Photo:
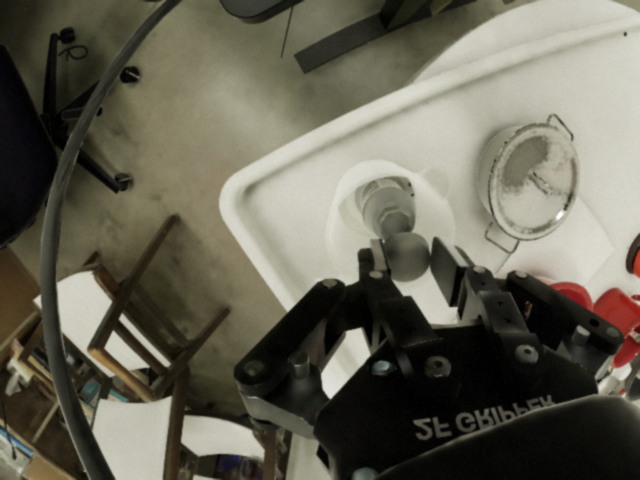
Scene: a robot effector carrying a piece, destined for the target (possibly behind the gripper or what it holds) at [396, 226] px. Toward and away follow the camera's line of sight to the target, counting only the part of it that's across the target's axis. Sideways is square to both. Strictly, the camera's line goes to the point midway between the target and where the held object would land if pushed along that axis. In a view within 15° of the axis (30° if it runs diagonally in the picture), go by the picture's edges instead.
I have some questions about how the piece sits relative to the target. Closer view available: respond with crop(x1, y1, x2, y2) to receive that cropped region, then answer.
crop(350, 170, 470, 290)
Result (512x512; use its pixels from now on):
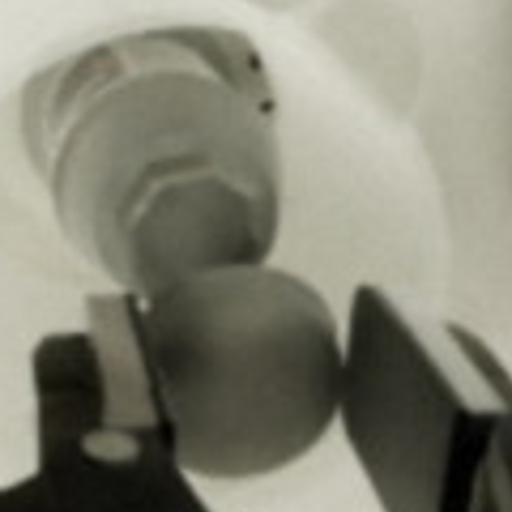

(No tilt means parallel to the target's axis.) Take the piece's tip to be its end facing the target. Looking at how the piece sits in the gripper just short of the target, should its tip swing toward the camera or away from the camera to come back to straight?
Its tip should swing 7° away from the camera.

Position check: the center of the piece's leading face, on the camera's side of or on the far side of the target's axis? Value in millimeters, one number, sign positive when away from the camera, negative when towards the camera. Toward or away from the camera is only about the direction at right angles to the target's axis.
5

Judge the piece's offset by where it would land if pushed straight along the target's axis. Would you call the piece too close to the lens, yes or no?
No

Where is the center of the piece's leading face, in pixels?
(231, 360)

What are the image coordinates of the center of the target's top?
(196, 240)

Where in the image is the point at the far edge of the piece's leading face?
(267, 437)

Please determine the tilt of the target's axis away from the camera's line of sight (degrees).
25°

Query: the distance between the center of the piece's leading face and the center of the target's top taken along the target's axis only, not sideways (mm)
29 mm

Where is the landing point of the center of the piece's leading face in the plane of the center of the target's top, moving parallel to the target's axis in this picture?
(191, 273)
